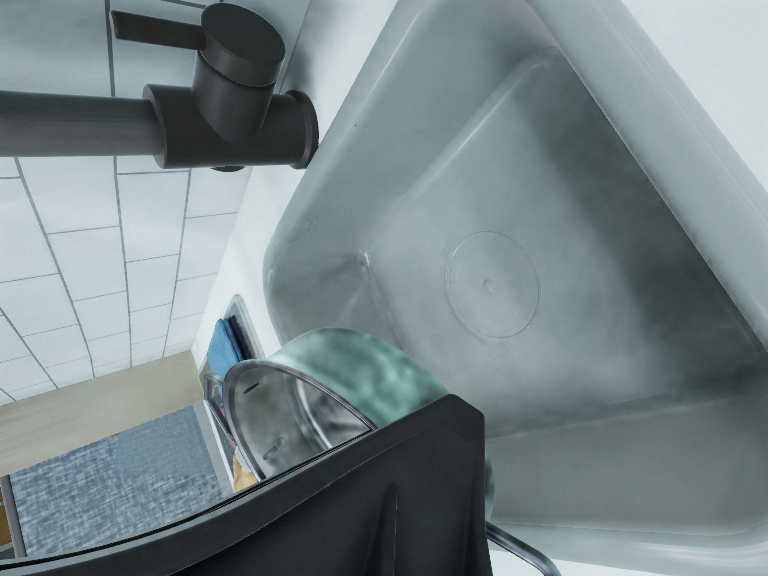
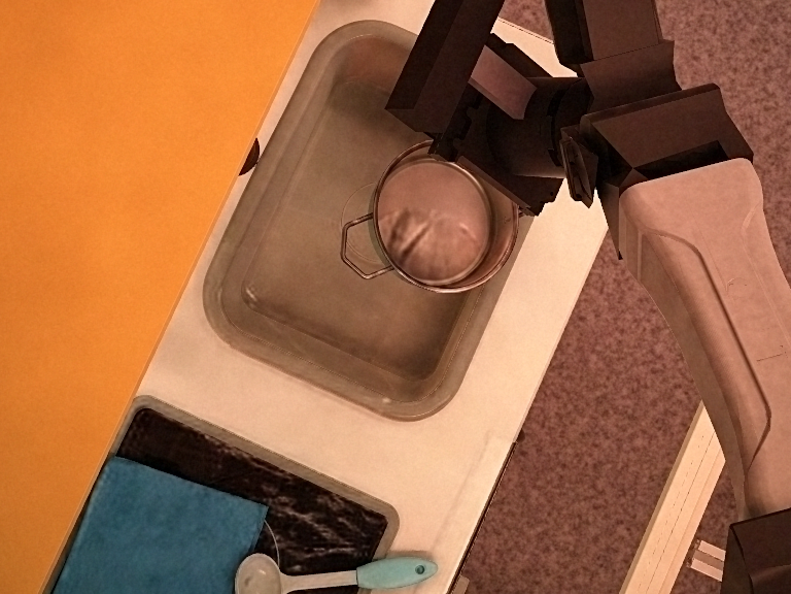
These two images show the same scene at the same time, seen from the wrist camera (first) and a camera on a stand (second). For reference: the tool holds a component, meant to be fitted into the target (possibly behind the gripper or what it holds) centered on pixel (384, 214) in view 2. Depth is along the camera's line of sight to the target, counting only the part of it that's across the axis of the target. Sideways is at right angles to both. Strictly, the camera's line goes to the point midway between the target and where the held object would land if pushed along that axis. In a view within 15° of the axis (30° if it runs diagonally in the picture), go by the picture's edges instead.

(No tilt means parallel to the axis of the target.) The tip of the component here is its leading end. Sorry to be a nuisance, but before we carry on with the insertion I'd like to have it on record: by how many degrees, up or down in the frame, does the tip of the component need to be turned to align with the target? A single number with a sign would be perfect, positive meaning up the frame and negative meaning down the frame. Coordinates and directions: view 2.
-1.9°
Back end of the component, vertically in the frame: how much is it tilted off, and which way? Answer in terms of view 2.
1.9°, down
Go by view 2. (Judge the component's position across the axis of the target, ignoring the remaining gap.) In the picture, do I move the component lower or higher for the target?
Move it higher in the picture.
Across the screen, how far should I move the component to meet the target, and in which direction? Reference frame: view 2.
30.8 mm to the left
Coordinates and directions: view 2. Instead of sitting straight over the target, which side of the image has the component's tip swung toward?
Left
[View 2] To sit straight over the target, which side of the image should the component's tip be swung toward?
Right
